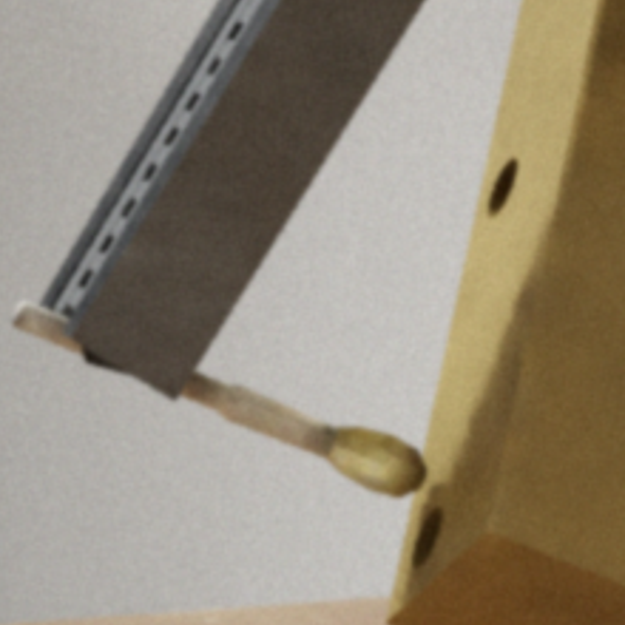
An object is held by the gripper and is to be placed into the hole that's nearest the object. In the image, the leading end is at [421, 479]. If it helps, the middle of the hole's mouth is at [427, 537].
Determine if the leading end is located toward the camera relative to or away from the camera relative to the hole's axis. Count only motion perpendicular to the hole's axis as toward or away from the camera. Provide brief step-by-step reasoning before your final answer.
Leading end at [421, 479], hole at [427, 537]
Gap along the axis ≈ 1.4 mm
Pushed straight in, it lands at [434, 484]
Its miss has a component of 12.8 px away from the camera
Scale that way ≈ 2.82 px/mm
Offset = 12.8 / 2.82 = 4.5 mm
Answer: Away
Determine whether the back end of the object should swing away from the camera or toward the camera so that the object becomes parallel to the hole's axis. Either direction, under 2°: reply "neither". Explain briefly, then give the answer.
Leading end at [421, 479]
30 mm back along its center line: [156, 370]
If it were straight, that would be at [148, 370]
The difference has a component of 6.0 px toward the camera
At about 2.27 px/mm, that's 6.0 / 2.27 = 2.6 mm
Its back end leans asin(2.6 / 30) = 5° that way, so its leading end points away from the camera
Answer: Away
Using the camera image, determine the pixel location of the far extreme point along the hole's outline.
[418, 533]
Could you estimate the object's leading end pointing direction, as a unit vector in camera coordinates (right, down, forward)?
[0.86, 0.36, 0.35]
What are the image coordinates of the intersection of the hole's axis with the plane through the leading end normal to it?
[414, 532]
